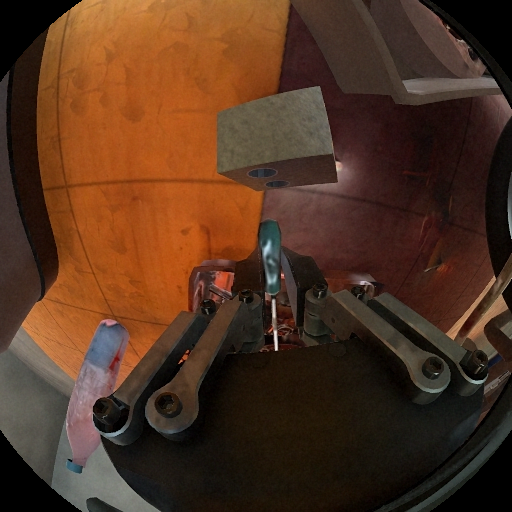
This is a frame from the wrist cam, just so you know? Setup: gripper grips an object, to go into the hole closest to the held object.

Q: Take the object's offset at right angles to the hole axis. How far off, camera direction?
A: 3.7 mm too far from the camera.

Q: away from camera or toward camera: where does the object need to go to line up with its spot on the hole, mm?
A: toward camera, 3.7 mm

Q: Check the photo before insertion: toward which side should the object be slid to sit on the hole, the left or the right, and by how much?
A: The left, 2.1 mm

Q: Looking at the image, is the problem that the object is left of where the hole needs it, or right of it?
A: It's right of it.

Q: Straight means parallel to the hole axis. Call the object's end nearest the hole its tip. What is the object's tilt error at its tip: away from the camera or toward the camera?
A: The tip is off by 5° toward the camera.
